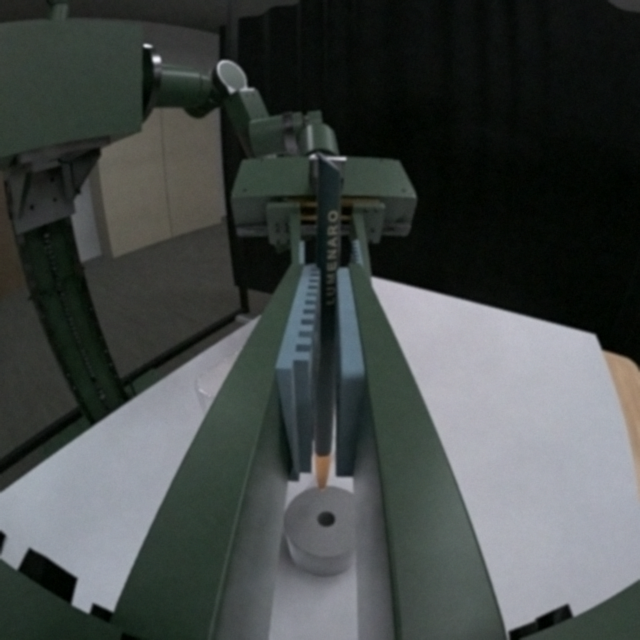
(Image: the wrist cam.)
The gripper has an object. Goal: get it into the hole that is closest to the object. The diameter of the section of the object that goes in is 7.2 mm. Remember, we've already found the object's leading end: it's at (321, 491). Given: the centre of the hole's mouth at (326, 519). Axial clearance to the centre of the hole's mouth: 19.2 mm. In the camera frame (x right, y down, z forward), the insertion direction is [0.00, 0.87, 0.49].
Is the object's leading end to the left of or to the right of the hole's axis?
Left
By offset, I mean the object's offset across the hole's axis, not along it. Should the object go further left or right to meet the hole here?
right
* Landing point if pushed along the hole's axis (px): (321, 507)
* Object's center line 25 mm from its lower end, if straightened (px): (321, 464)
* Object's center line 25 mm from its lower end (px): (322, 469)
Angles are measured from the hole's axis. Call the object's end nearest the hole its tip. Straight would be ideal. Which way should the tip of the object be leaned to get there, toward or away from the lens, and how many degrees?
Toward the lens, 5.6°
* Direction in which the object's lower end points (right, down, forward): [-0.01, 0.82, 0.57]
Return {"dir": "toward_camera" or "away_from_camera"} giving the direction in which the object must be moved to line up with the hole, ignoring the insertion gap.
{"dir": "toward_camera"}
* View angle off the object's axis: 24.6 degrees
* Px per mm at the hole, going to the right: 1.8
